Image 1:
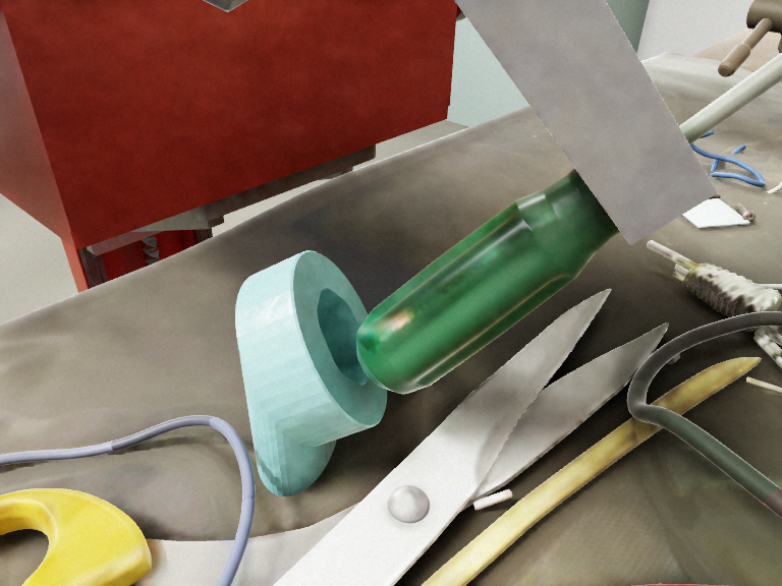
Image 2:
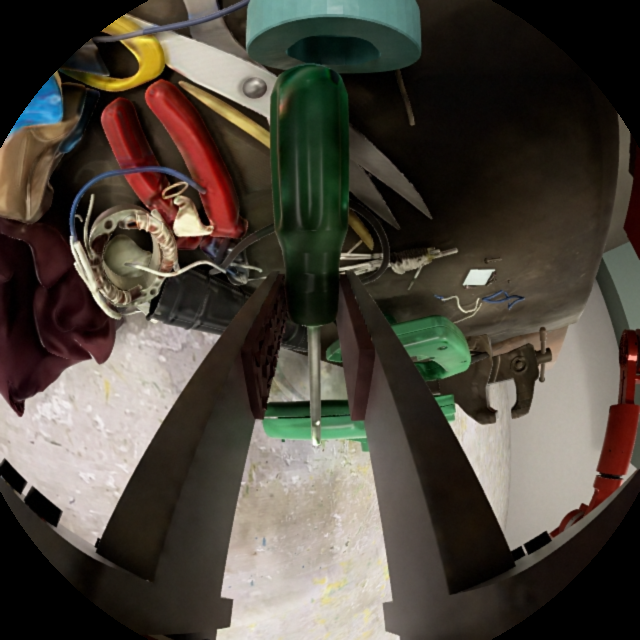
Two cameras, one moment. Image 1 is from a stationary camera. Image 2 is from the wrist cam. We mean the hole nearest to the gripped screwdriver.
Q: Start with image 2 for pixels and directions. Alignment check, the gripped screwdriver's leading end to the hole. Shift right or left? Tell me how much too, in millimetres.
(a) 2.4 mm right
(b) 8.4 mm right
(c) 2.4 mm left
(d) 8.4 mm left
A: b
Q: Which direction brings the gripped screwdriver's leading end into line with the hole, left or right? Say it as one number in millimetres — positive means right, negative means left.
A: 8.4
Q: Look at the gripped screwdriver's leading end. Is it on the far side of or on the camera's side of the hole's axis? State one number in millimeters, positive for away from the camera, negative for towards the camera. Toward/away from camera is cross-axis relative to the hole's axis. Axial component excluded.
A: 8.9
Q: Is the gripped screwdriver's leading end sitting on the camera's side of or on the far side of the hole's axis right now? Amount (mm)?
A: 8.9 mm to the far side
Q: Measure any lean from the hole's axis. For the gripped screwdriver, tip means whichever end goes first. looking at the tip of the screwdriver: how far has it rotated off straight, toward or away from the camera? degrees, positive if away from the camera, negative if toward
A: +17°
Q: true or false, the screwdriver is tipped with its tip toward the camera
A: false
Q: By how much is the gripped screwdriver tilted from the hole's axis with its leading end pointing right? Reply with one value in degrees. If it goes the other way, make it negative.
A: -1
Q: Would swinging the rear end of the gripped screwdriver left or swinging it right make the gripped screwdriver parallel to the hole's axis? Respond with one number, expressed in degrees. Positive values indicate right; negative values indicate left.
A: -1
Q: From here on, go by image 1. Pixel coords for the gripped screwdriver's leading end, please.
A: (372, 368)
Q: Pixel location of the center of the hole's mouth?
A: (344, 335)
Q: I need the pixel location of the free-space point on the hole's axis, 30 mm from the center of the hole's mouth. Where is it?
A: (433, 300)
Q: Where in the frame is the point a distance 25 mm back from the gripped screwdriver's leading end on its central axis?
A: (435, 321)
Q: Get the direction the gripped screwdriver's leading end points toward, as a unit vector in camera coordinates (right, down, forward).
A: [-0.72, 0.58, 0.39]
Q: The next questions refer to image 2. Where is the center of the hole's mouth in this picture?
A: (333, 52)
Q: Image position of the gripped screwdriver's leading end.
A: (309, 71)
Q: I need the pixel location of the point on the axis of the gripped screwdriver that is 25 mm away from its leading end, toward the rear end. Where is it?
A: (309, 125)
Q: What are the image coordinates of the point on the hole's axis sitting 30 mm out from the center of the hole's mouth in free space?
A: (333, 127)
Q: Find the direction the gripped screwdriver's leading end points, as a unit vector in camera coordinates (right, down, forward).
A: [-0.01, -0.93, -0.38]
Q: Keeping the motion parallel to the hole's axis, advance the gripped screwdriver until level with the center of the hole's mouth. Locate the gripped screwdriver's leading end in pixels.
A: (309, 59)
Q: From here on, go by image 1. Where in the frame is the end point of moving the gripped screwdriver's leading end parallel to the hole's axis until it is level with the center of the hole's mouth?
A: (357, 374)
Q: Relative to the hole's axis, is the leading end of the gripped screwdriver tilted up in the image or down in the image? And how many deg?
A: 14° down
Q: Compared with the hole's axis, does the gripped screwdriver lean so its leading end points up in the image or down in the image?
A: down
